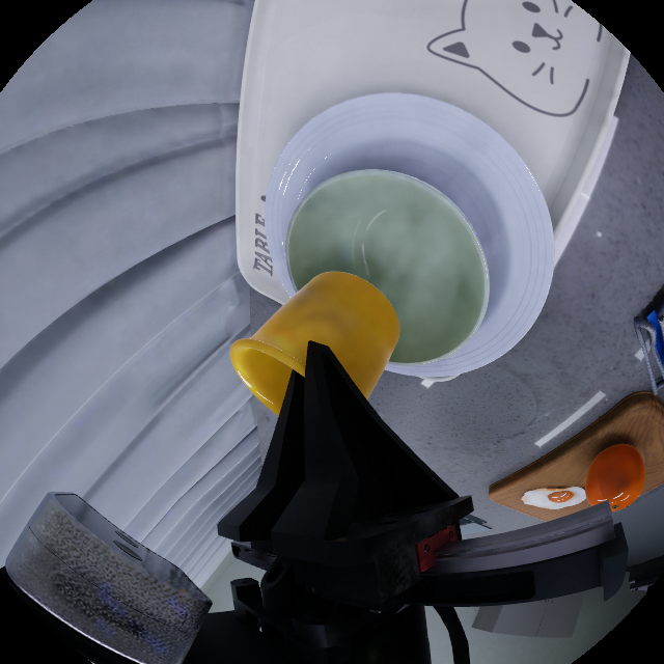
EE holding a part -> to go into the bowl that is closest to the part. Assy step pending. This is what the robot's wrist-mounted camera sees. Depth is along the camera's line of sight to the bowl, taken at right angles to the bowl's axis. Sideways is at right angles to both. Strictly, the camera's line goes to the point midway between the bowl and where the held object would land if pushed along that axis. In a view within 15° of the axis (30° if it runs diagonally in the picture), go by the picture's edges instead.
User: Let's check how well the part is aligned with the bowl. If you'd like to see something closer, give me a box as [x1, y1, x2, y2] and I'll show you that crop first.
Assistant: [260, 50, 590, 380]
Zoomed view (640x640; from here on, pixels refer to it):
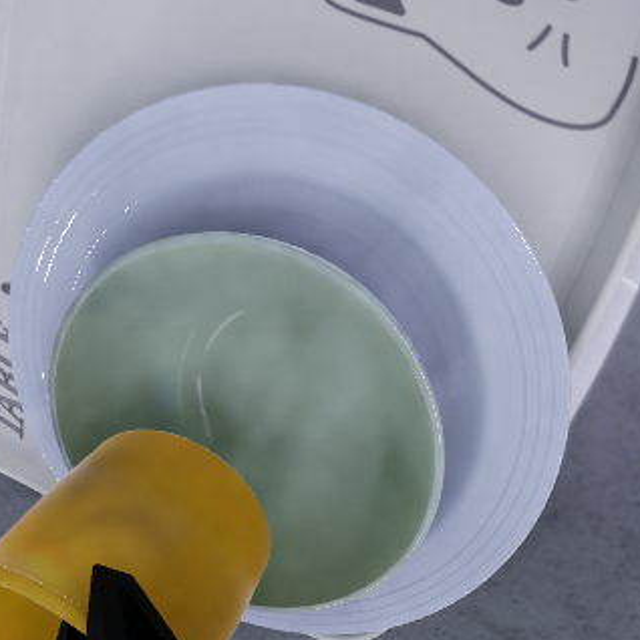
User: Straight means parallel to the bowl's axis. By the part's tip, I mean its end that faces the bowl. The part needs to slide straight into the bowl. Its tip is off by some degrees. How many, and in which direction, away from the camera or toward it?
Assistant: 6 degrees, toward the camera.
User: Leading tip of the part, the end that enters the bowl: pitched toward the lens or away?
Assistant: Toward the lens
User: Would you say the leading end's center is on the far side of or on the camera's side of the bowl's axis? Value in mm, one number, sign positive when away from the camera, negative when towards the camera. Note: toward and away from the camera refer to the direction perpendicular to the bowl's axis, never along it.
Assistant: +24.2
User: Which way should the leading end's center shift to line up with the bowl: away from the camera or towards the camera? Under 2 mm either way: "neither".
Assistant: towards
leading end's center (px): (176, 515)
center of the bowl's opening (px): (223, 451)
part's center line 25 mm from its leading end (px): (138, 565)
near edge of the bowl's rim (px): (352, 292)
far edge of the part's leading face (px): (140, 558)
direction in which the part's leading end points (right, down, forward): [0.51, -0.65, 0.57]
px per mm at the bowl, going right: 3.1
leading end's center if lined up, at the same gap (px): (209, 468)
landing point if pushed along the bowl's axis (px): (191, 496)
